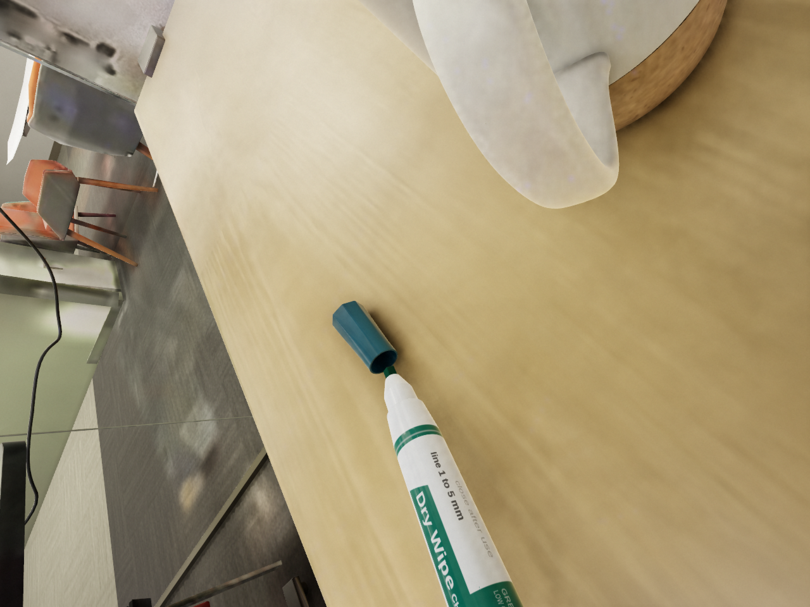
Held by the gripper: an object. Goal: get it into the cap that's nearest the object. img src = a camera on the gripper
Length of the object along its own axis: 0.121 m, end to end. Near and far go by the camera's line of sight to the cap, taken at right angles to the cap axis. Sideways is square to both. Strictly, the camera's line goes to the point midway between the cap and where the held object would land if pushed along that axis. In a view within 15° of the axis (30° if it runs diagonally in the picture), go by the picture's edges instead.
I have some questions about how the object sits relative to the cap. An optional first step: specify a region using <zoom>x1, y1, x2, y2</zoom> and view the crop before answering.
<zoom>350, 330, 450, 430</zoom>
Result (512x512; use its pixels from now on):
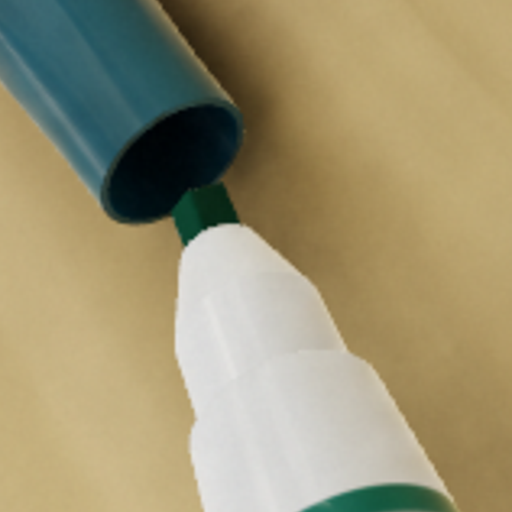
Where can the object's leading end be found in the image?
(201, 188)
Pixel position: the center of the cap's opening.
(173, 162)
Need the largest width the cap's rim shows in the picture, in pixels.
152 px
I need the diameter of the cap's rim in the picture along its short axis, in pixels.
82 px
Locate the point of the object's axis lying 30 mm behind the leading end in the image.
(319, 477)
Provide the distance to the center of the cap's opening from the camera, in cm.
18.4 cm
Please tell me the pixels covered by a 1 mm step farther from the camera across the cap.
6.4
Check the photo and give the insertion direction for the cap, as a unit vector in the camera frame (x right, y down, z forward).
[-0.55, -0.58, 0.60]
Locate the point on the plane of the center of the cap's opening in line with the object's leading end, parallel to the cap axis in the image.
(168, 146)
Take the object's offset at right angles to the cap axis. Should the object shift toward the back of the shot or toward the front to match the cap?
Toward the back
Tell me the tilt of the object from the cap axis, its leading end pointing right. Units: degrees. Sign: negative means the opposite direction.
12
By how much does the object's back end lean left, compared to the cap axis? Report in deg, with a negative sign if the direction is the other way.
12
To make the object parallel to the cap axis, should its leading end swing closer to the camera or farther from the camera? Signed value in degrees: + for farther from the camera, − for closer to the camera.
-10
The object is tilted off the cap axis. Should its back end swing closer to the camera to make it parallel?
no
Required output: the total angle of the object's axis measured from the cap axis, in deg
16 degrees
